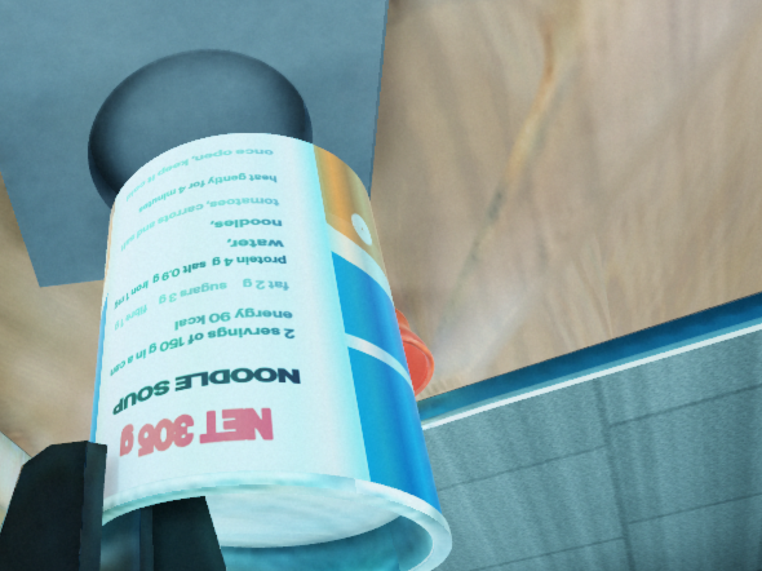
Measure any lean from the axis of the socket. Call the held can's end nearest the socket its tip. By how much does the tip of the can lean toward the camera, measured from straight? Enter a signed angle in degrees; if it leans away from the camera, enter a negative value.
9°

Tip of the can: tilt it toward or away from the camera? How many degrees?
Away, 9°

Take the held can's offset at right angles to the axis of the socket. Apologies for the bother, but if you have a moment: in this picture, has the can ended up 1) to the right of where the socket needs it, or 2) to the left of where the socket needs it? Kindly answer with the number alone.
1

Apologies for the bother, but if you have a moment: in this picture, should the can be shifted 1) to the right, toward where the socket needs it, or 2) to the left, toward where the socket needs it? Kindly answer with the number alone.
2

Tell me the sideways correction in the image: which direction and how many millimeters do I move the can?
Left, 6 mm

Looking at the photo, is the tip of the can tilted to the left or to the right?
To the right.

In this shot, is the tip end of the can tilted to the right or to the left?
It's tilted to the right.
